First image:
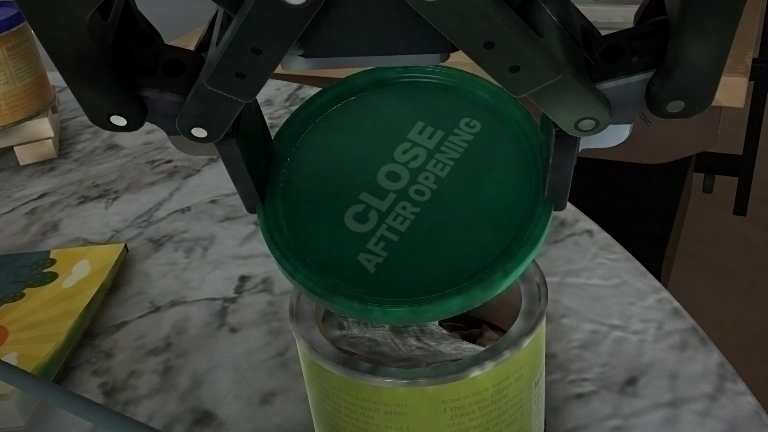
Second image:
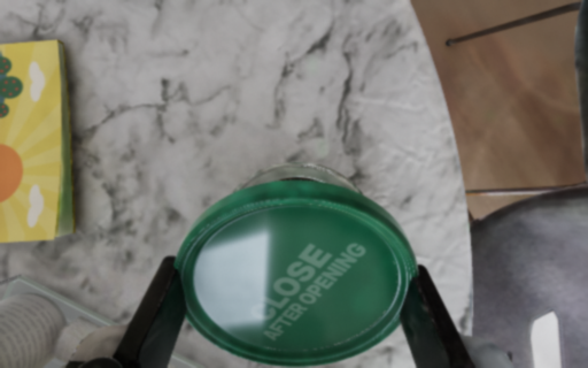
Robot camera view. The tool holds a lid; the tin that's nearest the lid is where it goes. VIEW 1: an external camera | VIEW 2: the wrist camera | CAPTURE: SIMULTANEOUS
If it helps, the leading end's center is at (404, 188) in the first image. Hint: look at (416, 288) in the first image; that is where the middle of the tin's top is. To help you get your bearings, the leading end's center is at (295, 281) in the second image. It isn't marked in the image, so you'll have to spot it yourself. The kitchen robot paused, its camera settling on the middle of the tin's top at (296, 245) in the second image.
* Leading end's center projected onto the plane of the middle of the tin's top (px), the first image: (415, 296)

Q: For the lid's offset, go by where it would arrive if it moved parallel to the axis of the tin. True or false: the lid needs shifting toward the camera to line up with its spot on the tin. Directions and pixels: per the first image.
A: False
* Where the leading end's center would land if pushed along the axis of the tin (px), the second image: (296, 253)
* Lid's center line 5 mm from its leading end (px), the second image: (295, 292)
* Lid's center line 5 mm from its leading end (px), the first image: (403, 178)
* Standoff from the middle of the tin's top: 40.2 mm
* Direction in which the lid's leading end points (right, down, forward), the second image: [0.00, -0.50, 0.87]
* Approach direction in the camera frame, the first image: [0.10, 0.85, 0.51]

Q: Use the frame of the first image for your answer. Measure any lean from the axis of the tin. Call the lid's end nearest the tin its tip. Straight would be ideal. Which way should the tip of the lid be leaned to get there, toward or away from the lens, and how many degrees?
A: Toward the lens, 27°

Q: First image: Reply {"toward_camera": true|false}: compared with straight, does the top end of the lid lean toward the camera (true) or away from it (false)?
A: {"toward_camera": true}
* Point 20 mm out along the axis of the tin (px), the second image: (296, 256)
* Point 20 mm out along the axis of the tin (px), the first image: (410, 238)
